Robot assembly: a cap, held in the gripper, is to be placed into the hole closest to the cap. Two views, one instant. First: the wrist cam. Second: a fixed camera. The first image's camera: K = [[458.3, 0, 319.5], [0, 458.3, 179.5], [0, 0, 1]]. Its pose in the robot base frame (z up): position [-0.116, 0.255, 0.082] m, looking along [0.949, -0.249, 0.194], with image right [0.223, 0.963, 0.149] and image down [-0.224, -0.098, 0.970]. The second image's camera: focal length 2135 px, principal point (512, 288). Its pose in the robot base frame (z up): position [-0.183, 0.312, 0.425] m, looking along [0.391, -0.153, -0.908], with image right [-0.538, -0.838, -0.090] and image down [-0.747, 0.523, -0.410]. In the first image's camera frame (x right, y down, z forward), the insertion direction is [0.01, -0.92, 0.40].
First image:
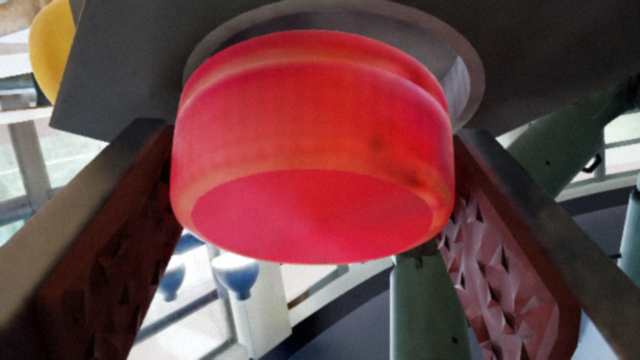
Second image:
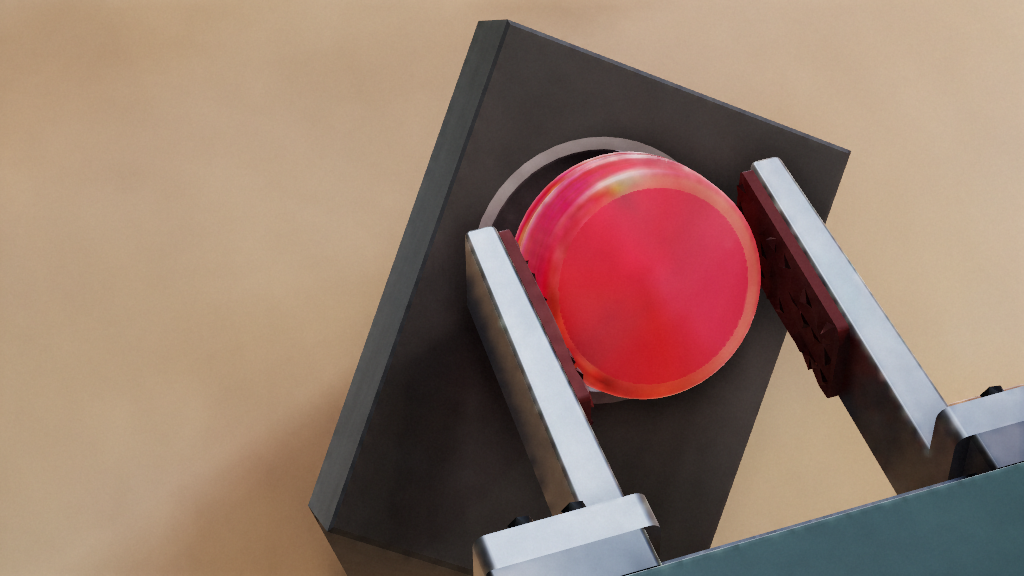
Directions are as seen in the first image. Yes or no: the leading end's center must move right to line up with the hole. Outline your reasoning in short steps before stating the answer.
Leading end at (314, 126), hole at (332, 107)
Gap along the axis ≈ 3.6 mm
Pushed straight in, it lands at (314, 106)
Its miss has a component of 18.1 px left
Scale that way ≈ 6.17 px/mm
Offset = 18.1 / 6.17 = 2.9 mm
So: Yes

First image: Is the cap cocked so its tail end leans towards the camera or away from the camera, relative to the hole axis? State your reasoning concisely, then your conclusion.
Leading end at (314, 126)
10 mm back along its center line: (313, 182)
If it were straight, that would be at (313, 184)
The difference has a component of 2.1 px towards the camera
At about 2.65 px/mm, that's 2.1 / 2.65 = 0.8 mm
Its tail end leans asin(0.8 / 10) = 5° that way, so its leading end points away from the camera
So: Towards
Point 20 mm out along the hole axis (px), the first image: (332, 225)
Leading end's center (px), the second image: (622, 268)
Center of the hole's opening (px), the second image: (601, 271)
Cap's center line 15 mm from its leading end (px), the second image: (650, 284)
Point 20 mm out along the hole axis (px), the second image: (635, 283)
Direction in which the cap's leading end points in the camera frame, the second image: [-0.26, -0.18, 0.95]
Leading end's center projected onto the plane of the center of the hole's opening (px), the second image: (616, 266)
